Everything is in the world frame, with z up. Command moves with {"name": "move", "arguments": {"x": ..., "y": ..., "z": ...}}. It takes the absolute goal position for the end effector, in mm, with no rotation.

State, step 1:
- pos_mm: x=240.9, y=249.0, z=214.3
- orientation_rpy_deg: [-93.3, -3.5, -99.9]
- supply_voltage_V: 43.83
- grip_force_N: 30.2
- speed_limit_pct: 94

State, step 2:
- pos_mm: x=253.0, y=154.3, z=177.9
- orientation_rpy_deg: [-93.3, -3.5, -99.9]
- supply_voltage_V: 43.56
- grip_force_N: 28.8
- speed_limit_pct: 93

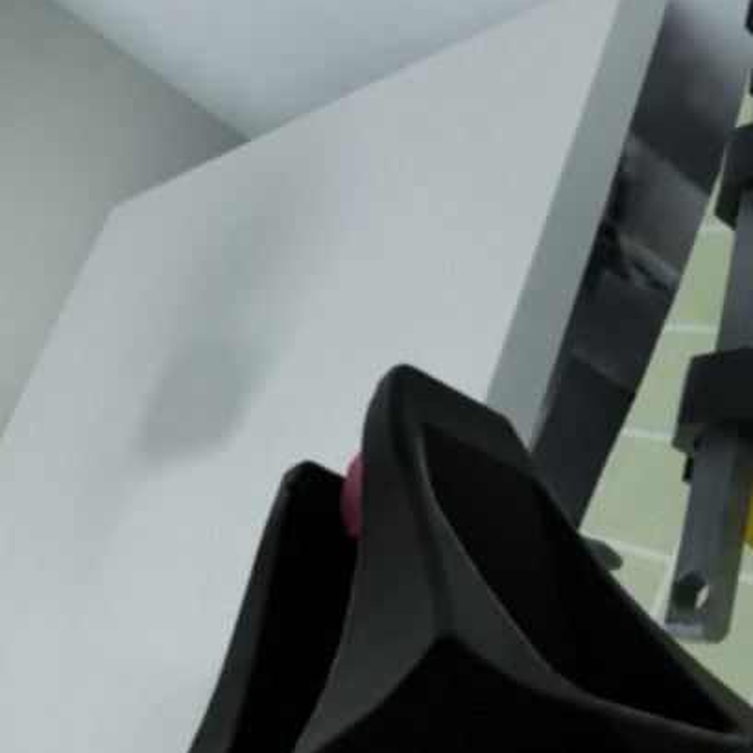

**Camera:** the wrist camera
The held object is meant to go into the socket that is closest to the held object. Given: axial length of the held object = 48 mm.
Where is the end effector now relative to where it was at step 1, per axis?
x=12.1, y=-94.7, z=-36.4
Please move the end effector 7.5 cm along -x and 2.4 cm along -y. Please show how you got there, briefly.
Now at x=253.0, y=154.3, z=177.9
Move by x=-75.0, y=-24.0, z=0.0
x: 253.0 - 75.0 = 178.0
y: 154.3 - 24.0 = 130.3
z: 177.9 + 0.0 = 177.9
Answer: {"name": "move", "arguments": {"x": 178.0, "y": 130.3, "z": 177.9}}
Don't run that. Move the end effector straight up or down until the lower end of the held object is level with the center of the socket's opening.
{"name": "move", "arguments": {"x": 253.0, "y": 154.3, "z": 162.1}}
